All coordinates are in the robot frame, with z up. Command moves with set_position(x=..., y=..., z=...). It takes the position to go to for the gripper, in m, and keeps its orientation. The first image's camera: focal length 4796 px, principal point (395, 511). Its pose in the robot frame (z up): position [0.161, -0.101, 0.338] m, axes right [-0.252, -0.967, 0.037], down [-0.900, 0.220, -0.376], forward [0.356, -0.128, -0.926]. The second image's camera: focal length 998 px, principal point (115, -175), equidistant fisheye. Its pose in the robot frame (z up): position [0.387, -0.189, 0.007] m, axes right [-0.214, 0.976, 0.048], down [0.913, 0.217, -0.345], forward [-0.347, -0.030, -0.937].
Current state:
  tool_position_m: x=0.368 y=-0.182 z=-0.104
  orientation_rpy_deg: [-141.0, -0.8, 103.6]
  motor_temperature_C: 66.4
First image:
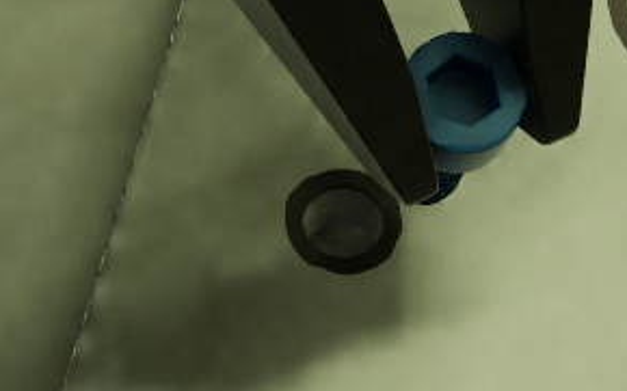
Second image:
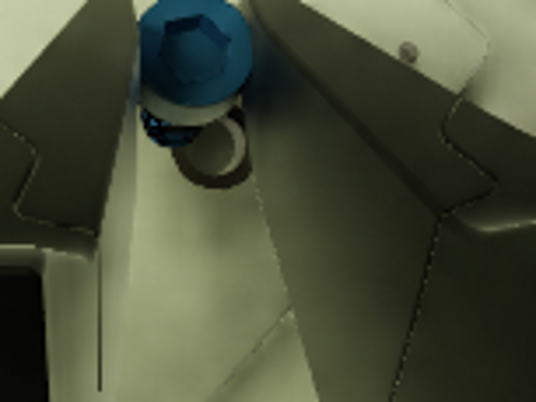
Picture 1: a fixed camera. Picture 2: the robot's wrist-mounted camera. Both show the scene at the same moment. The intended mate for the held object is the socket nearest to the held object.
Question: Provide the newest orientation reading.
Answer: [-141.0, -0.8, 103.6]
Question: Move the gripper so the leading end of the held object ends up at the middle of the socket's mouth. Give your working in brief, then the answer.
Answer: Now at x=0.368 y=-0.182 z=-0.104
Move by x=0.002 y=0.008 z=-0.012
x: 0.368 + 0.002 = 0.370
y: -0.182 + 0.008 = -0.174
z: -0.104 - 0.012 = -0.116
=> set_position(x=0.370, y=-0.174, z=-0.116)
